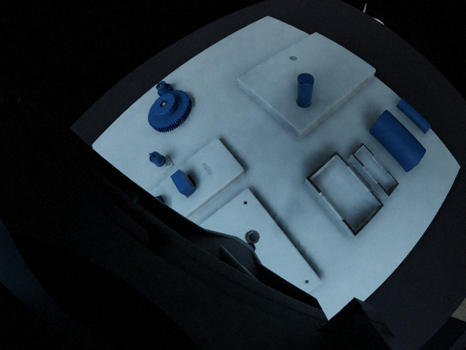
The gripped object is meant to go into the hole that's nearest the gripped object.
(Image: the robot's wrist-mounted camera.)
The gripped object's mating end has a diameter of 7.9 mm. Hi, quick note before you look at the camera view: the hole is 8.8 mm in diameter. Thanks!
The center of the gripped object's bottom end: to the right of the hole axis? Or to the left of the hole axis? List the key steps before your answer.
Leading end at (250, 248), hole at (252, 237)
Gap along the axis ≈ 33.9 mm
Pushed straight in, it lands at (256, 246)
Its miss has a component of 4.0 px to the right
Scale that way ≈ 1.13 px/mm
Offset = 4.0 / 1.13 = 3.5 mm
=> right

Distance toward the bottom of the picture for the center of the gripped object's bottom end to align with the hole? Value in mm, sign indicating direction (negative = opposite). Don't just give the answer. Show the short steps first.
Leading end at (250, 248), hole at (252, 237)
Gap along the axis ≈ 33.9 mm
Pushed straight in, it lands at (256, 246)
Its miss has a component of 9.4 px toward the bottom of the picture
Scale that way ≈ 1.13 px/mm
Offset = 9.4 / 1.13 = 8.3 mm
=> -8.3

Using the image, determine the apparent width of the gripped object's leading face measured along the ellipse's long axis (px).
11 px

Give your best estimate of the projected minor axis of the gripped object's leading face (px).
10 px

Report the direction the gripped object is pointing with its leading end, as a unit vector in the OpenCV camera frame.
[0.48, 0.24, 0.84]

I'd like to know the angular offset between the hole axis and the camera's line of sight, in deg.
8°

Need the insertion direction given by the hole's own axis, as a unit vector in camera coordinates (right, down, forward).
[0.24, 0.31, 0.92]

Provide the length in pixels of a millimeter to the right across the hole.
1.1

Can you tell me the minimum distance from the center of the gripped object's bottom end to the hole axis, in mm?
9.0 mm
